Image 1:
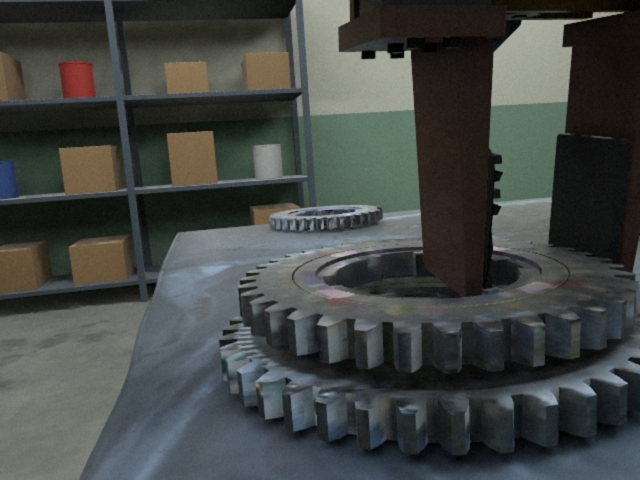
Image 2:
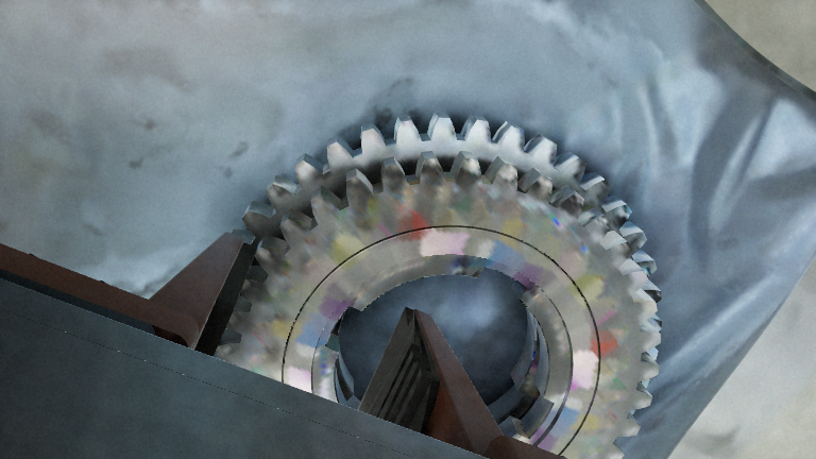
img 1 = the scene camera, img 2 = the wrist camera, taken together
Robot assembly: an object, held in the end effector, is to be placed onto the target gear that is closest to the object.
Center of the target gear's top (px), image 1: (425, 313)
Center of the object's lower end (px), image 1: (425, 302)
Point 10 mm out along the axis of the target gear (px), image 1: (423, 276)
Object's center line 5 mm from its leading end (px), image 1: (424, 284)
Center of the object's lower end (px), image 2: (438, 356)
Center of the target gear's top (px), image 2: (438, 349)
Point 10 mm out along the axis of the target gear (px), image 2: (444, 372)
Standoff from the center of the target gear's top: 3 mm
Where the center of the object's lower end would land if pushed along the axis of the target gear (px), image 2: (436, 350)
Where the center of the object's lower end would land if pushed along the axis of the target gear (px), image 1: (425, 313)
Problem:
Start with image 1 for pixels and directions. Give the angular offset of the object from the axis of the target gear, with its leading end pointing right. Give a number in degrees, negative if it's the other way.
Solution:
-1
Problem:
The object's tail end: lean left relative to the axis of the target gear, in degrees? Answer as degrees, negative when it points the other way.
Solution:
-1
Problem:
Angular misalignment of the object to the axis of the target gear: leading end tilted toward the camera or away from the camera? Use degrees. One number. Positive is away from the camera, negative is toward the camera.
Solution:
1
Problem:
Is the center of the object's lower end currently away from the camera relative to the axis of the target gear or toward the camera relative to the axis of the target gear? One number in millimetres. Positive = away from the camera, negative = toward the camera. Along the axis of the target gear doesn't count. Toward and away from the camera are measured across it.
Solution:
0
